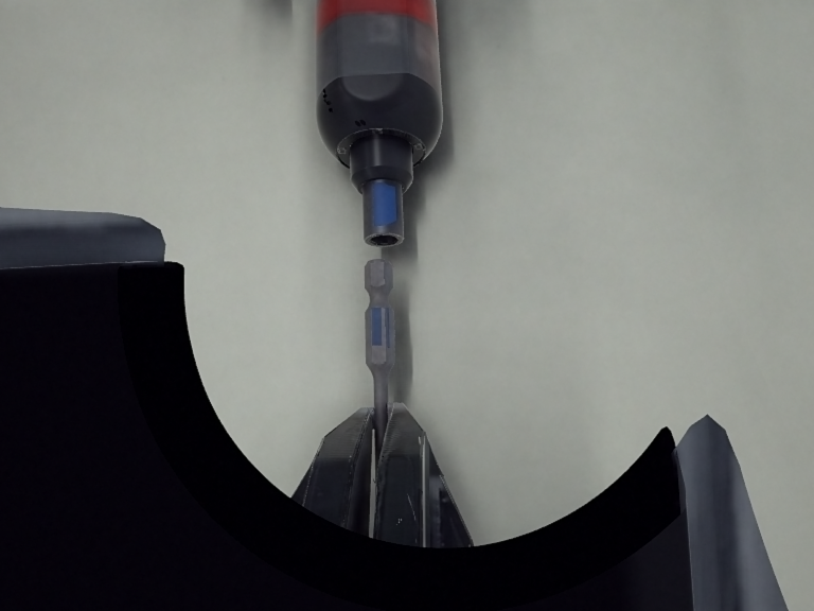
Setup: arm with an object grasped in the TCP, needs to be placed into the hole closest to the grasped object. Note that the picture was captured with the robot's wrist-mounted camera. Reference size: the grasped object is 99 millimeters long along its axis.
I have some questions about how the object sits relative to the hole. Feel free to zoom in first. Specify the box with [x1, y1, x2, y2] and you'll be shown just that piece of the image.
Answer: [250, 220, 460, 430]
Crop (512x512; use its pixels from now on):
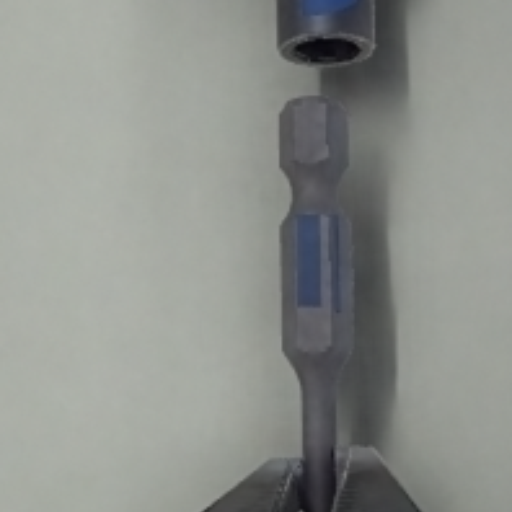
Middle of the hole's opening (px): (326, 51)
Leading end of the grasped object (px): (312, 103)
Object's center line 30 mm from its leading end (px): (318, 398)
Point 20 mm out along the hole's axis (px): (332, 237)
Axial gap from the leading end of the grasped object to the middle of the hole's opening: 6.2 mm
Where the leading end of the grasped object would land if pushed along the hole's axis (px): (311, 45)

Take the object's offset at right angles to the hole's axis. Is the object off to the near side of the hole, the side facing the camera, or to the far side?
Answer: near

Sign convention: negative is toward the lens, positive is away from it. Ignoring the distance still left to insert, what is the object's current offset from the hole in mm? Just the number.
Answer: -1.8

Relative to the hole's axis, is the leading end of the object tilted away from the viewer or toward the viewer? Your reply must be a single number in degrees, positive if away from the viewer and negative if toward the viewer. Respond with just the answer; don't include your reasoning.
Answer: -1
